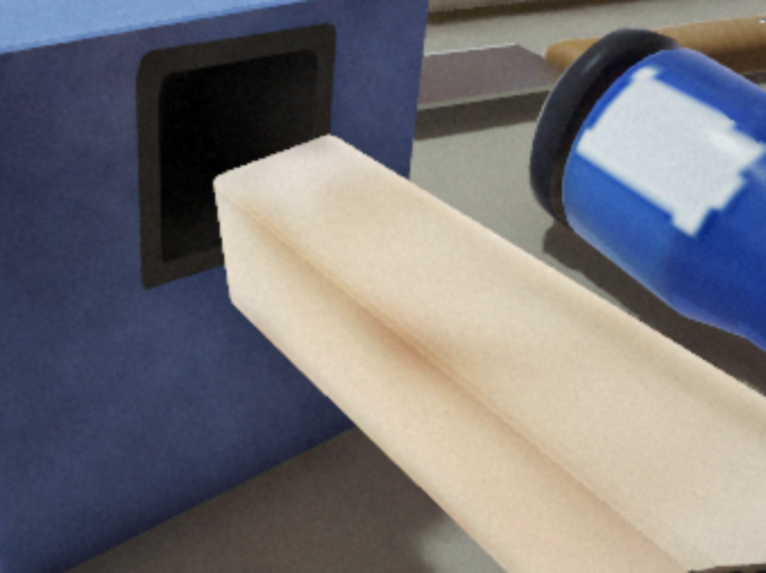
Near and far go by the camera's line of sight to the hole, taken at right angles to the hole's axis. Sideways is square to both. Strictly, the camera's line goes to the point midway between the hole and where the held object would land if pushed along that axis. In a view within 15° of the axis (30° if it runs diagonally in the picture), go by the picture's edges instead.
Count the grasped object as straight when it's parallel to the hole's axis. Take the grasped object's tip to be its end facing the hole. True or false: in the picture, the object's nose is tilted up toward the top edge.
True
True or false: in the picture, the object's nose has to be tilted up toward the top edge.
False
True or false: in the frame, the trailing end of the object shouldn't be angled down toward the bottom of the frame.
True
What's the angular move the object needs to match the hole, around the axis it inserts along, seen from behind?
9 degrees clockwise
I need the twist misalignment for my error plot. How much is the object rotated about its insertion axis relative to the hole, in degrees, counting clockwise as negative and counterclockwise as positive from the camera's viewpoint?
9°
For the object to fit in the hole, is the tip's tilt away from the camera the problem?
Yes
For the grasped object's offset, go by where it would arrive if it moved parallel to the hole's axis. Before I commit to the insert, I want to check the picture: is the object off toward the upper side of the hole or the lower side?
It's off toward the lower side in the picture.
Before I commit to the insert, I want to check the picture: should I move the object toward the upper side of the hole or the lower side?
Move it toward the upper side in the picture.
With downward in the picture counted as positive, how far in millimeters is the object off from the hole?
+3.6 mm
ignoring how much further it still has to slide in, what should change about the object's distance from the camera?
make it closer
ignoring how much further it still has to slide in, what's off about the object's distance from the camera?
it's too far
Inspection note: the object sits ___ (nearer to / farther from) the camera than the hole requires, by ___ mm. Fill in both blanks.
Farther from, 5.7 mm
